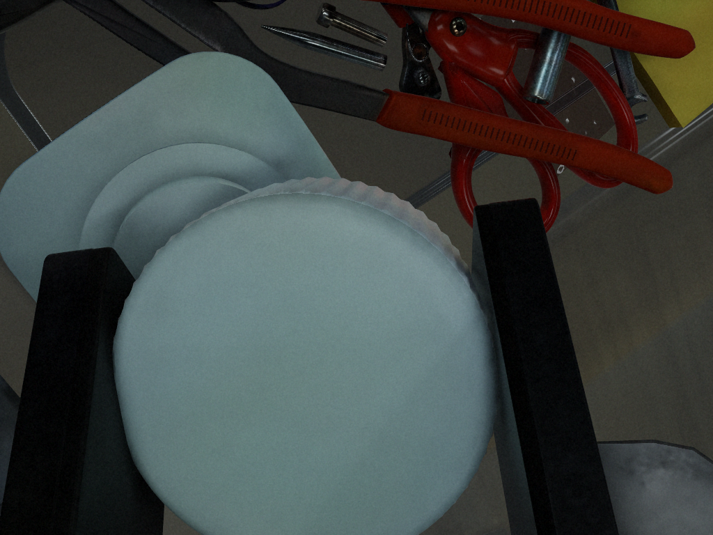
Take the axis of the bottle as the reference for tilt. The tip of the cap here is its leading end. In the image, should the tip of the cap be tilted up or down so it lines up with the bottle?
up
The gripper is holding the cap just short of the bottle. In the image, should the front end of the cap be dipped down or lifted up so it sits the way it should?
up
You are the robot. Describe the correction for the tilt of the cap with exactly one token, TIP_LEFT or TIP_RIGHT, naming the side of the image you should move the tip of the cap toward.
TIP_LEFT
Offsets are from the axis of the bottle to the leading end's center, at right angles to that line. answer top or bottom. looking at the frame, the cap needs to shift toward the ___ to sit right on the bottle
top
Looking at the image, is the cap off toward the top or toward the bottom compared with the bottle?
It's off toward the bottom of the image.
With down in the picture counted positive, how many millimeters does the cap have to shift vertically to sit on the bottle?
-4 mm
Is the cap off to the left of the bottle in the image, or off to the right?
It's off to the right.
